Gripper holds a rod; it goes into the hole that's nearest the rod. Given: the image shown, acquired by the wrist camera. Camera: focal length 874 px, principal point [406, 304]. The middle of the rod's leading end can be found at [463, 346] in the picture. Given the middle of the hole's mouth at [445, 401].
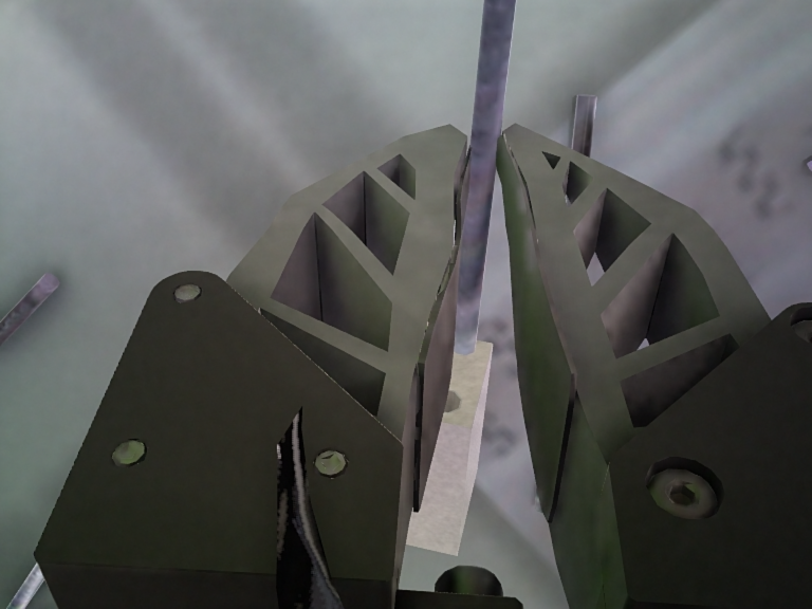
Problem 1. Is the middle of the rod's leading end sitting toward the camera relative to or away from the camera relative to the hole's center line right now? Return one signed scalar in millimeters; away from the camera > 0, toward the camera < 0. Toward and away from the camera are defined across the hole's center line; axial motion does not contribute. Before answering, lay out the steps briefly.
Leading end at [463, 346], hole at [445, 401]
Gap along the axis ≈ 18.0 mm
Pushed straight in, it lands at [457, 412]
Its miss has a component of 9.8 px toward the camera
Scale that way ≈ 3.65 px/mm
Offset = 9.8 / 3.65 = 2.7 mm
Final answer: -2.7
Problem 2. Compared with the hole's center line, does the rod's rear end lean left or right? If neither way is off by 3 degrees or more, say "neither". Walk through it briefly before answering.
Leading end at [463, 346]
50 mm back along its center line: [490, 96]
If it were straight, that would be at [486, 104]
The difference has a component of 3.1 px right
At about 6.63 px/mm, that's 3.1 / 6.63 = 0.5 mm
Its rear end leans asin(0.5 / 50) = 1° that way, so its leading end points left
Final answer: neither
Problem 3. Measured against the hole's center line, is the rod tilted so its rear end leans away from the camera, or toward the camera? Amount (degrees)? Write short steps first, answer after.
If it were straight, the rod would be seen about 47° from end-on
It's seen about 50° from end-on
Its rear end leans 50 - 47 = 3° away from the camera, so its leading end points toward the camera
Final answer: 3 degrees away
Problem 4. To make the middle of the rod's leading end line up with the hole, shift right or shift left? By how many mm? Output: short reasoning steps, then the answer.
Leading end at [463, 346], hole at [445, 401]
Gap along the axis ≈ 18.0 mm
Pushed straight in, it lands at [457, 412]
Its miss has a component of 12.7 px right
Scale that way ≈ 4.96 px/mm
Offset = 12.7 / 4.96 = 2.6 mm
Final answer: 2.6 mm left
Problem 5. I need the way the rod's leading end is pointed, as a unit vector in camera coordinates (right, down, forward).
[-0.04, 0.79, 0.61]
